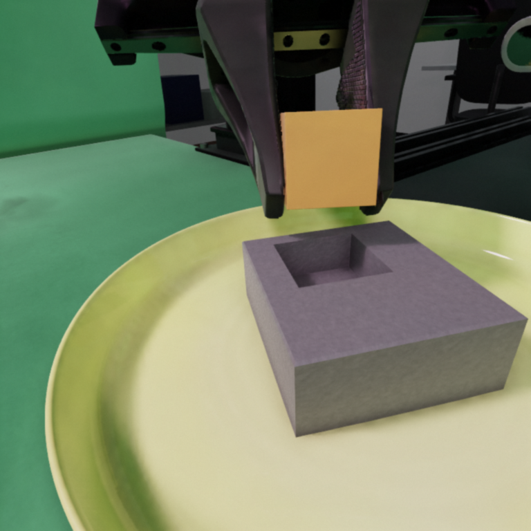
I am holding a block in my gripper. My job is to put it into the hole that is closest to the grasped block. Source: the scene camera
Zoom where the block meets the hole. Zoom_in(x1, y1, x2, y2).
zoom_in(240, 80, 510, 350)
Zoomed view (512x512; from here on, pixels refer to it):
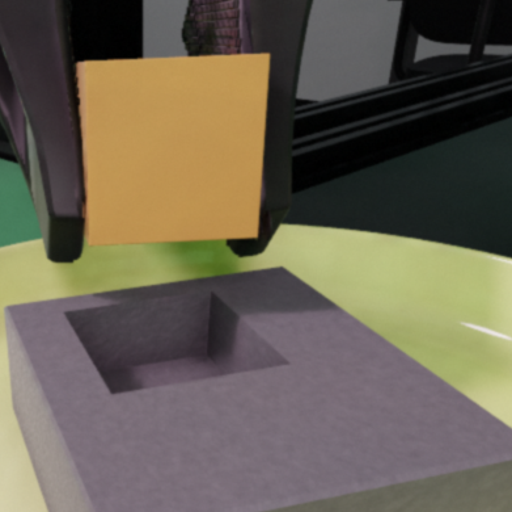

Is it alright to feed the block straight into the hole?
Not yet. Tilt the block's back end 7° to the near side, pivoting on its lower end. Twist it 10° counterclockwise, as seen from its back end. Shift the block 2.4 mm right and 18.5 mm to the near side. Then slide it straight in.

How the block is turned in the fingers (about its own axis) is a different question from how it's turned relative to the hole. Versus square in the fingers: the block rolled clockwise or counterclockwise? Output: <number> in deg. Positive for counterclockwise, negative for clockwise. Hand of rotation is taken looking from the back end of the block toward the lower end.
0

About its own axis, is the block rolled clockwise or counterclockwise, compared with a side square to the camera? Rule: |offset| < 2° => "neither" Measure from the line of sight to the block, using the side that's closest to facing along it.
Counterclockwise

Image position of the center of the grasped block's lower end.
(157, 225)

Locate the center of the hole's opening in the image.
(167, 335)

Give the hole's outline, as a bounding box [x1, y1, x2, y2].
[63, 290, 290, 394]

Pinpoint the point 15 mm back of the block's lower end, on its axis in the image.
(158, 144)

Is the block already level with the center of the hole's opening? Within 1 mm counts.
No

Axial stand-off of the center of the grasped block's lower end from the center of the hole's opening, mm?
14.3 mm

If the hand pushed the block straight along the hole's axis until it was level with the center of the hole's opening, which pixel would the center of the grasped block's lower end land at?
(155, 293)

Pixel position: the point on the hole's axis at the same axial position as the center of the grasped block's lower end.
(170, 261)

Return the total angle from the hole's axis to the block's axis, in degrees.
7
